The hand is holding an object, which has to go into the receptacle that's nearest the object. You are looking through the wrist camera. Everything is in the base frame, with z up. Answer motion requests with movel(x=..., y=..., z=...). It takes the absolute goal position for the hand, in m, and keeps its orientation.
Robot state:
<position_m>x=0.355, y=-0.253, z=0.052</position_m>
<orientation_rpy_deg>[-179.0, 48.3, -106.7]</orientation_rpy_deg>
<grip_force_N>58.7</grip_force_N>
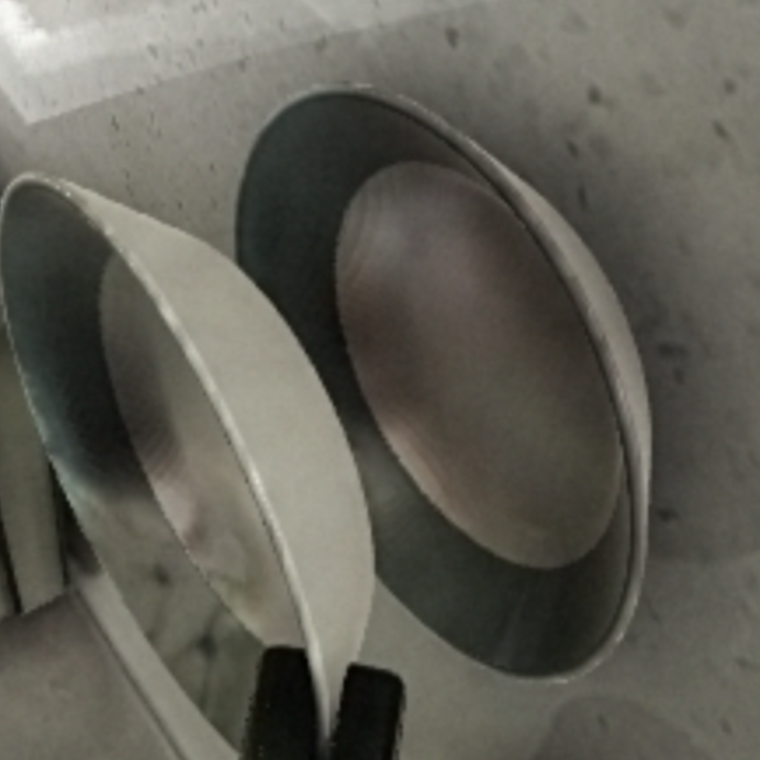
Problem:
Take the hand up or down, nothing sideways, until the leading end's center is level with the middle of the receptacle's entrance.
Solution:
movel(x=0.355, y=-0.253, z=0.034)
